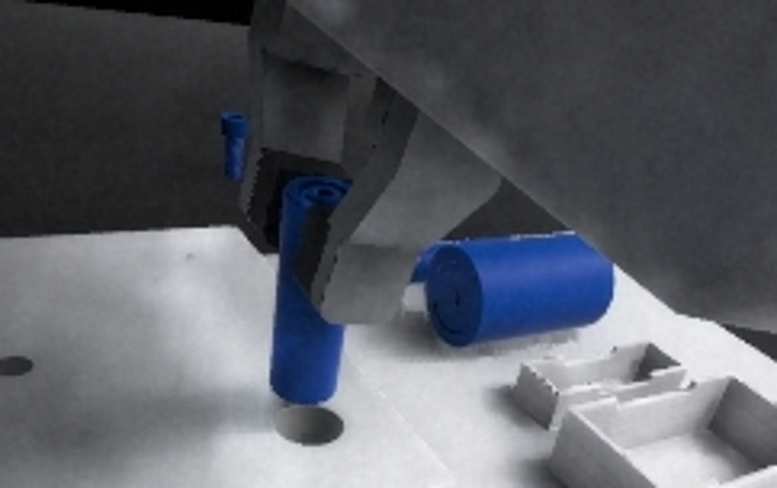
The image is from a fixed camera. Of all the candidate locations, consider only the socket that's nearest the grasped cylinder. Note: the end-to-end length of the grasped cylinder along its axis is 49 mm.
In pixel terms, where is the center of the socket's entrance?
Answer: [309, 423]
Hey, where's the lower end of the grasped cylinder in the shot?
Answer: [303, 384]
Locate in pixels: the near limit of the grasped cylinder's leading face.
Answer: [300, 406]
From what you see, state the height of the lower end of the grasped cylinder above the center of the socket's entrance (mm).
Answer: 8.5 mm
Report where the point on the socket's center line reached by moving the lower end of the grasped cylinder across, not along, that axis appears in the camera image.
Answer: [311, 395]
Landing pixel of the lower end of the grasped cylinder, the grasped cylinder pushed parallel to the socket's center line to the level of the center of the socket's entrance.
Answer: [300, 413]
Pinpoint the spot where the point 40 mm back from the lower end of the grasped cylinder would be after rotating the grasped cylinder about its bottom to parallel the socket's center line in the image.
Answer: [316, 226]
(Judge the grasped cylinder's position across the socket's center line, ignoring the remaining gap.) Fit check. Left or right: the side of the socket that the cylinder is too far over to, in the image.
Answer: Left
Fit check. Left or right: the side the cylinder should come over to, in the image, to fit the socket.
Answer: Right
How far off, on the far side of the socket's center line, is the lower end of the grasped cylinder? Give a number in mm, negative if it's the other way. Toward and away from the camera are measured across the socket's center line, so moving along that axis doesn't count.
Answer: 4.0
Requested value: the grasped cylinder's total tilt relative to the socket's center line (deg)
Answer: 6°
